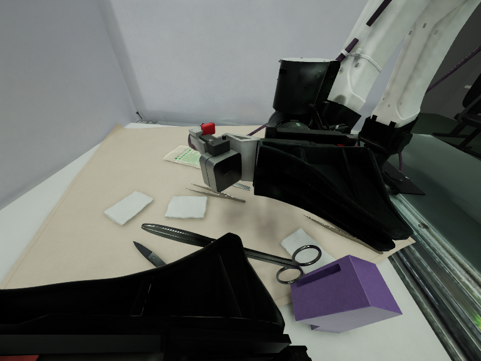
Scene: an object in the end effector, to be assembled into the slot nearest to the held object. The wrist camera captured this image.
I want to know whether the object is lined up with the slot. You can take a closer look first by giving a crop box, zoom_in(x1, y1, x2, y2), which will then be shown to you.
zoom_in(90, 71, 380, 361)
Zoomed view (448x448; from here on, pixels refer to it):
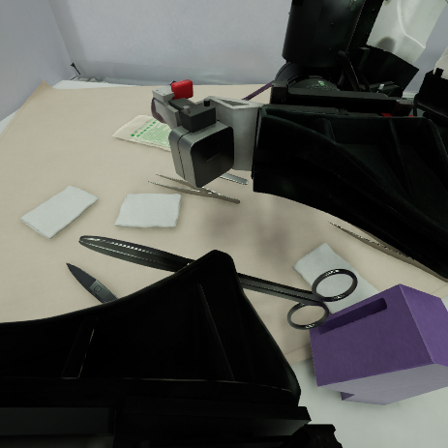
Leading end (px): (338, 305)
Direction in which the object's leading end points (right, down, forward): [0.88, 0.36, 0.30]
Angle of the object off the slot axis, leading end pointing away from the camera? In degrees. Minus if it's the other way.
3
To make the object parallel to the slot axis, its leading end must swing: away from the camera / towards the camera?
Towards
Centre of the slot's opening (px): (348, 318)
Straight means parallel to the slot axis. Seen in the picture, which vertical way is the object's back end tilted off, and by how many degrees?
Down, 2°
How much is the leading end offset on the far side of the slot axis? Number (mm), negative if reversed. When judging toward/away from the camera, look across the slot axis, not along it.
0
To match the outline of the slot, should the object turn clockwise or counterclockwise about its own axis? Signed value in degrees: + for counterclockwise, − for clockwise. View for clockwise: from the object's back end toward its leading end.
-18
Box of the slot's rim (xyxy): [317, 296, 388, 335]
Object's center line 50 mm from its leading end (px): (275, 289)
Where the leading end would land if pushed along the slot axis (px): (348, 308)
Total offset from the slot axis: 5 mm
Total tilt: 4°
